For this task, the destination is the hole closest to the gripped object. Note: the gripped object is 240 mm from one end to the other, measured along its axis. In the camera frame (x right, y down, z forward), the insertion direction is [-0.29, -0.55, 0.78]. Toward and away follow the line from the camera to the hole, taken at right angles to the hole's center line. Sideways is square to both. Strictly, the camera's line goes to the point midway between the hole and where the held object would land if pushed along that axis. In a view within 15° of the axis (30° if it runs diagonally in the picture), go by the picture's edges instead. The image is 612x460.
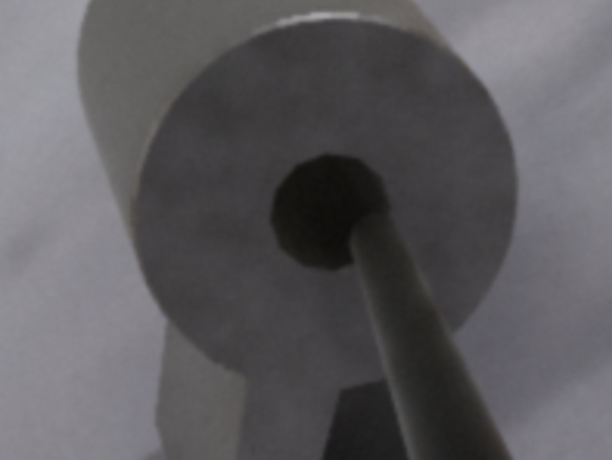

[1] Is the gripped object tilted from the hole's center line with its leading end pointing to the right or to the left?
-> right
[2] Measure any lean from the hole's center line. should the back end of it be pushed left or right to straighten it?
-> right
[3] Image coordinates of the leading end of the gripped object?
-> (375, 238)
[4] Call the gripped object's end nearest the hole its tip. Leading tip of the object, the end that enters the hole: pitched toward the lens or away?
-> Away
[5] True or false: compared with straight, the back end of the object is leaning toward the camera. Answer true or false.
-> true
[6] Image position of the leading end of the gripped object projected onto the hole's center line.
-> (354, 254)
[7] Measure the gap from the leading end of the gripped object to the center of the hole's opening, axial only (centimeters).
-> 1.0 cm
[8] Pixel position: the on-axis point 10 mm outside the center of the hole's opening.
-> (355, 255)
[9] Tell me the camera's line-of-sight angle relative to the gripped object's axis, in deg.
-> 12 degrees
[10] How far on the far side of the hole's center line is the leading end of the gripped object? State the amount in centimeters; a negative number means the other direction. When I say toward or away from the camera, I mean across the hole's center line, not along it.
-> 0.0
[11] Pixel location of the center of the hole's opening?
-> (330, 213)
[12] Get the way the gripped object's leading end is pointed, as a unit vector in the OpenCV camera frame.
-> [-0.14, -0.40, 0.90]
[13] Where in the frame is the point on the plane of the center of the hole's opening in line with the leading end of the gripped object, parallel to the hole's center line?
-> (350, 197)
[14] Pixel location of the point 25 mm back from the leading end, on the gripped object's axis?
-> (401, 306)
